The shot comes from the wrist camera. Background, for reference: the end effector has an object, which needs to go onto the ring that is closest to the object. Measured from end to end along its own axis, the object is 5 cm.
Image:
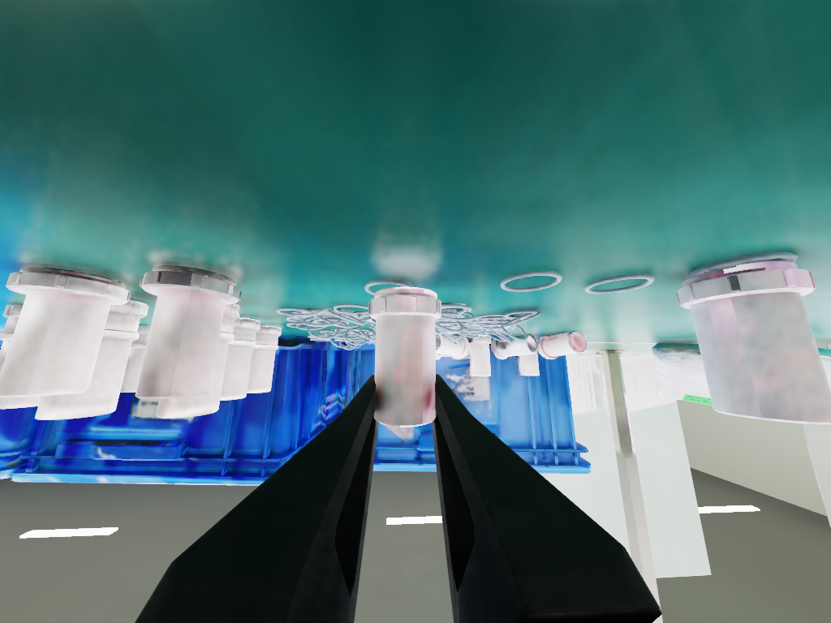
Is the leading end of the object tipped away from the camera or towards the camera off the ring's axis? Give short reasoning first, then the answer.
If it were straight, the object would be seen about 74° from end-on
It's seen about 78° from end-on
Its back end leans 78 - 74 = 4° away from the camera, so its leading end points towards the camera
Final answer: Towards
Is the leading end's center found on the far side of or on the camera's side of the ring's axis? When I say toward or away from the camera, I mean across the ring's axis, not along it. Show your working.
Leading end at x=405, y=293, ring at x=390, y=290
Gap along the axis ≈ 4.6 mm
Pushed straight on, it lands at x=406, y=283
Its miss has a component of 7.8 px towards the camera
Scale that way ≈ 0.66 px/mm
Offset = 7.8 / 0.66 = 11.8 mm
Final answer: Camera's side
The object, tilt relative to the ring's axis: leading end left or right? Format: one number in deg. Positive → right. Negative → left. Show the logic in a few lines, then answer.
Leading end at x=405, y=293
50 mm back along its center line: x=405, y=416
If it were straight, that would be at x=404, y=418
The difference has a component of 1.0 px right
At about 2.55 px/mm, that's 1.0 / 2.55 = 0.4 mm
Its back end leans asin(0.4 / 50) = 0° that way
Final answer: 0
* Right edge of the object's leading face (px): x=436, y=294
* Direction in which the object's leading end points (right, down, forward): [0.00, -0.99, 0.13]
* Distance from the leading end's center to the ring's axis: 13.7 mm
